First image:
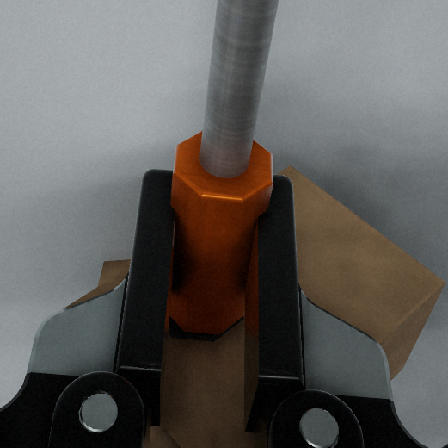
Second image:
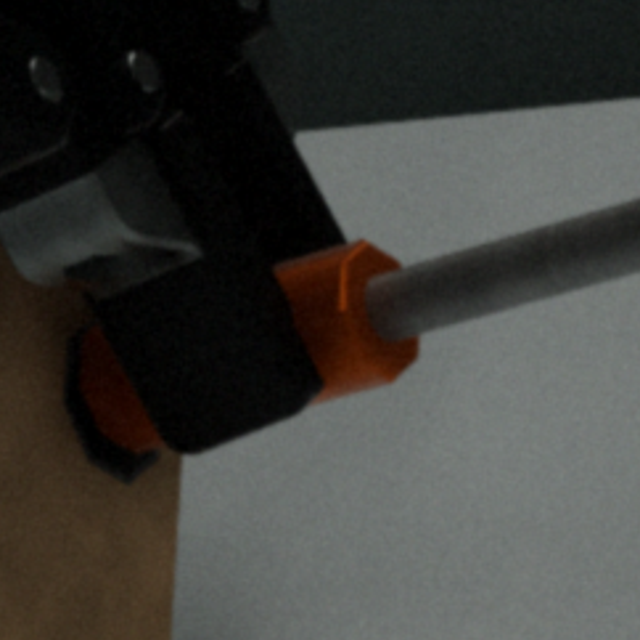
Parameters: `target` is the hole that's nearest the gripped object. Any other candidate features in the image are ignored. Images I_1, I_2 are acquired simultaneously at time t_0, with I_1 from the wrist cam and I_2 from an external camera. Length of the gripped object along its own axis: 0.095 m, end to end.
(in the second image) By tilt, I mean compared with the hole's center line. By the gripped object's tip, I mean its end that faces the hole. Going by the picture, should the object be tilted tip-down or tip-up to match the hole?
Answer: tip-up
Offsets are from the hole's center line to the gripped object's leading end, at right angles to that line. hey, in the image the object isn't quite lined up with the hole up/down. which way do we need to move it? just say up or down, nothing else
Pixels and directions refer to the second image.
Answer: down
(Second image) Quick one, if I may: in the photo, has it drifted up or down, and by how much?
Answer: Up, 1.5 mm
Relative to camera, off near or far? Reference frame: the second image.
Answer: Near
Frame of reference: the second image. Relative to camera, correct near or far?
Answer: Far
